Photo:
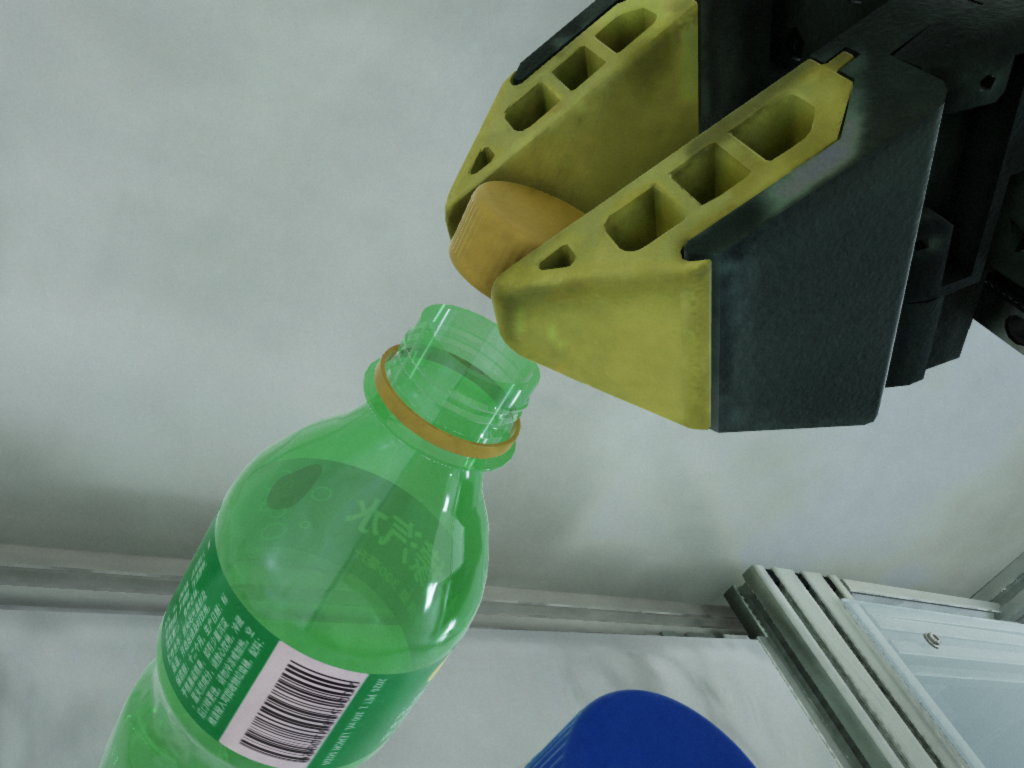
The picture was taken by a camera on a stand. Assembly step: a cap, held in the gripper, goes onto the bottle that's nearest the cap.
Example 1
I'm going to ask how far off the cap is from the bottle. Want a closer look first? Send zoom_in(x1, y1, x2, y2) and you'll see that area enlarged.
zoom_in(340, 130, 660, 450)
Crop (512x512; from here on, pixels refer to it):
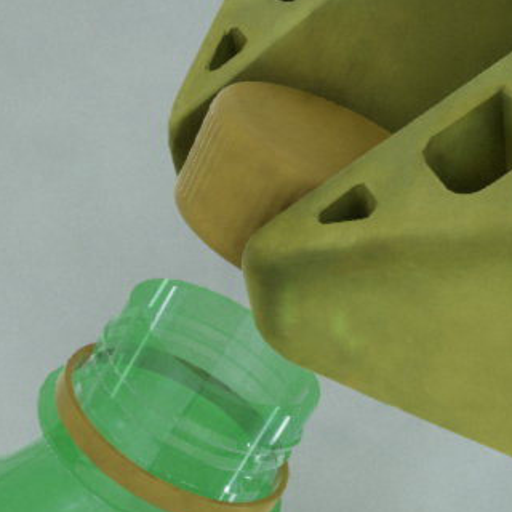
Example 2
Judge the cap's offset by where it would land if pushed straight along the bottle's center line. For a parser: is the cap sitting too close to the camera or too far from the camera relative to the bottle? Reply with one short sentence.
It is too far from the camera.
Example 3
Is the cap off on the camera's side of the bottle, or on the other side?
the other side
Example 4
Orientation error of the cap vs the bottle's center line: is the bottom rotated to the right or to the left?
right
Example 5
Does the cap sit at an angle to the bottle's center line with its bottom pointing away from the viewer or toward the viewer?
away
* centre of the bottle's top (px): (227, 344)
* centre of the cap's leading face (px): (293, 238)
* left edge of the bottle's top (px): (133, 286)
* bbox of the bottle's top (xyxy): [130, 278, 320, 415]
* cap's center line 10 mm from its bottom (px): (329, 164)
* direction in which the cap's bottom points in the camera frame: [-0.41, 0.77, 0.49]
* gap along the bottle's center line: 12.2 mm
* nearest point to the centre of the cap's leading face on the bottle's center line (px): (279, 259)
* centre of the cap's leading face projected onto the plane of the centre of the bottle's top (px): (242, 320)
